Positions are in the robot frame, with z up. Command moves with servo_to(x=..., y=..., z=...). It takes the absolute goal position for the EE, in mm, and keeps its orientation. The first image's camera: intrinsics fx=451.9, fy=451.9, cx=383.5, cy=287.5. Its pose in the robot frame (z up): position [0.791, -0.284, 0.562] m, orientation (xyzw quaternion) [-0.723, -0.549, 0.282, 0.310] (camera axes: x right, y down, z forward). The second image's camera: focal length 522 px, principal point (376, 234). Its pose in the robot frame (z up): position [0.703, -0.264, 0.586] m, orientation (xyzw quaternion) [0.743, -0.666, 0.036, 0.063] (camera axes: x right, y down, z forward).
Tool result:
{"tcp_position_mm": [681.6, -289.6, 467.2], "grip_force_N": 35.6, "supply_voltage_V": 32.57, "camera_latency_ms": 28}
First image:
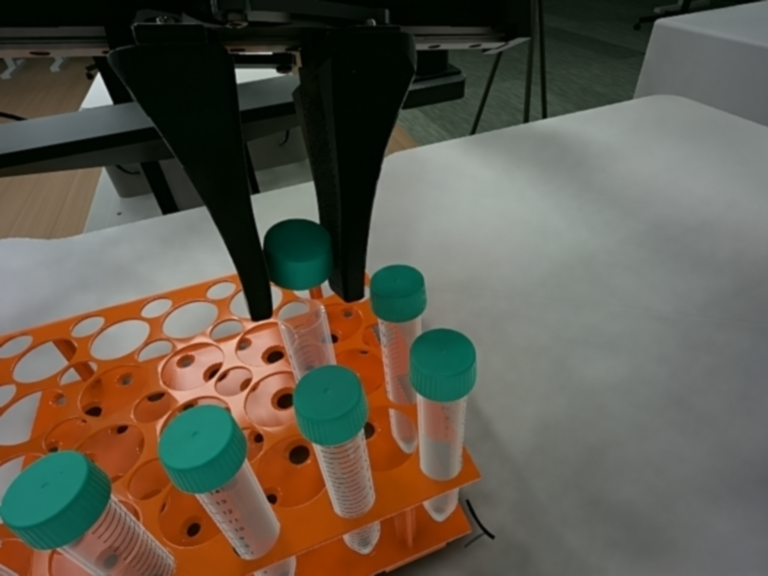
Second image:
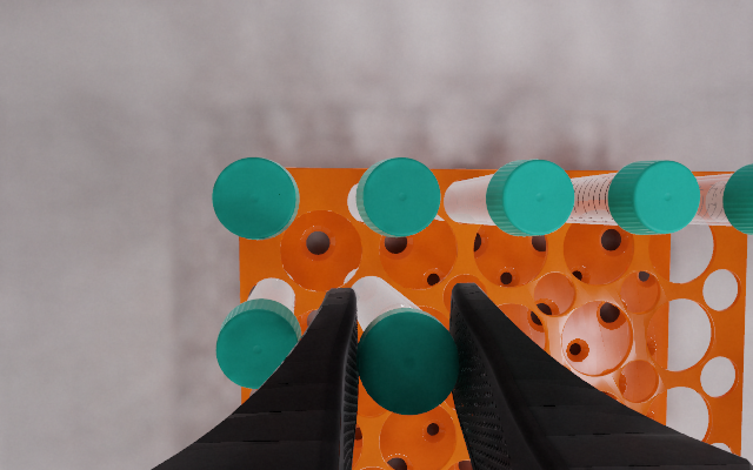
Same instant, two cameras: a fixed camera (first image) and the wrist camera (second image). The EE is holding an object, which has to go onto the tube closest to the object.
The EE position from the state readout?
[681.6, -289.6, 467.2]
